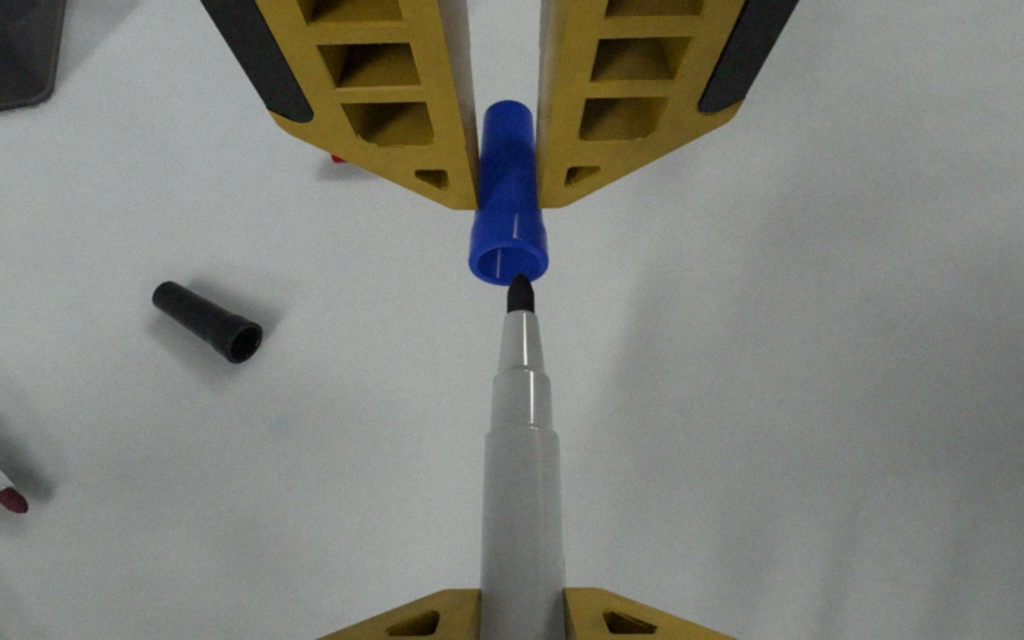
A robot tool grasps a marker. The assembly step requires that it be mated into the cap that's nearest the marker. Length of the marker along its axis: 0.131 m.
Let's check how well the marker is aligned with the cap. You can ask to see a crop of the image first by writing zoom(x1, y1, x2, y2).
zoom(420, 180, 670, 430)
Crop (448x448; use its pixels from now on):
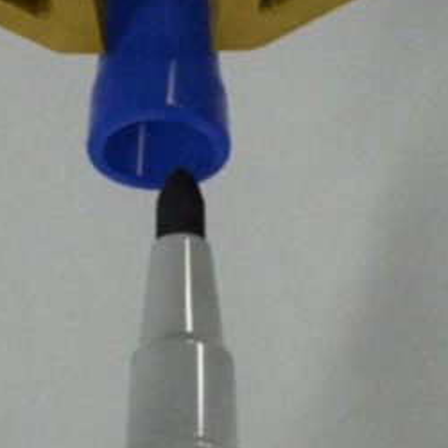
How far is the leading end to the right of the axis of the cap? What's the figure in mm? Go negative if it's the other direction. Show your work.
Leading end at [180, 168], cap at [158, 153]
Gap along the axis ≈ 2.0 mm
Pushed straight in, it lands at [179, 151]
Its miss has a component of 21.1 px to the right
Scale that way ≈ 10.44 px/mm
Offset = 21.1 / 10.44 = 2.0 mm
Answer: 2.0
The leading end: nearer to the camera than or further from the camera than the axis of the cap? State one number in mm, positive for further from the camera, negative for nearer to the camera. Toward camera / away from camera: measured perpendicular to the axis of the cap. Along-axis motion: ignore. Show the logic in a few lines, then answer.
Leading end at [180, 168], cap at [158, 153]
Gap along the axis ≈ 2.0 mm
Pushed straight in, it lands at [179, 151]
Its miss has a component of 1.7 px nearer to the camera
Scale that way ≈ 5.87 px/mm
Offset = 1.7 / 5.87 = 0.3 mm
Answer: -0.3
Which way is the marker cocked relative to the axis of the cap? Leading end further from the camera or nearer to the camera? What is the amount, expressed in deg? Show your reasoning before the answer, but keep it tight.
If it were straight, the marker would be seen about 57° from end-on
It's seen about 57° from end-on
Its tail end leans 57 - 57 = 0°
Answer: 0°
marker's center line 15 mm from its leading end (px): [181, 310]
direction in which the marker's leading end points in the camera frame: [0.00, -0.87, 0.49]
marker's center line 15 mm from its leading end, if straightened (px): [182, 310]
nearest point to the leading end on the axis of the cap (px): [158, 170]
